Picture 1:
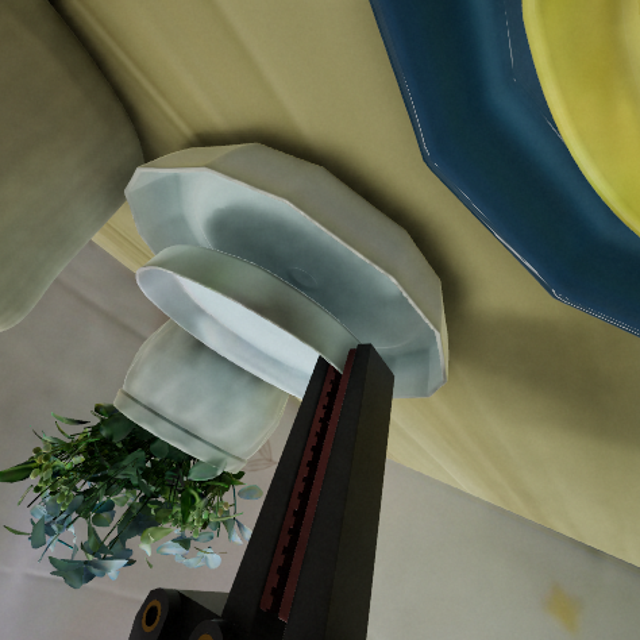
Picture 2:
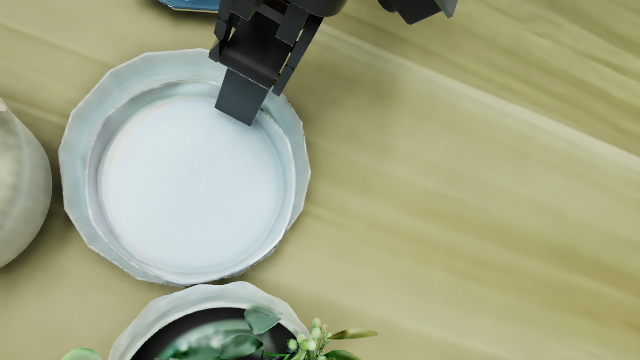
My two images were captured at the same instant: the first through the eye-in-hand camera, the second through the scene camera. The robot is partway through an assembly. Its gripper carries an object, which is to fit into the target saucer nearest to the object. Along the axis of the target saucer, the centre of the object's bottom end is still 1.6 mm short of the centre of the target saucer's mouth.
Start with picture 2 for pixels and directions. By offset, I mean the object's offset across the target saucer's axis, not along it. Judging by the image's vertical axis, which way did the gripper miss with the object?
Down
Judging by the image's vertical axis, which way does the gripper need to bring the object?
Up
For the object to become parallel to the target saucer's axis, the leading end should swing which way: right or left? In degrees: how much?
Right, 1°
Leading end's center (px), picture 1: [272, 322]
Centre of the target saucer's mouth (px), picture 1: [280, 313]
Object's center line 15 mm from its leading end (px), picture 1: [254, 351]
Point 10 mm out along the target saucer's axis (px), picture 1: [267, 333]
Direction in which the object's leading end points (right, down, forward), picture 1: [0.46, -0.81, 0.35]
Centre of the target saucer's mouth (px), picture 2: [191, 162]
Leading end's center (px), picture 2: [194, 182]
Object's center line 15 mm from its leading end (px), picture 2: [195, 178]
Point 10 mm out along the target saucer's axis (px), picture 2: [191, 159]
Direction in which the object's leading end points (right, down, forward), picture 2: [-0.26, 0.15, 0.95]
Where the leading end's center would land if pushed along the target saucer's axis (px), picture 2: [194, 183]
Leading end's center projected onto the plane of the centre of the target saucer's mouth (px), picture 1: [274, 320]
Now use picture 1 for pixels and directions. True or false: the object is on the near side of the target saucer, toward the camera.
False
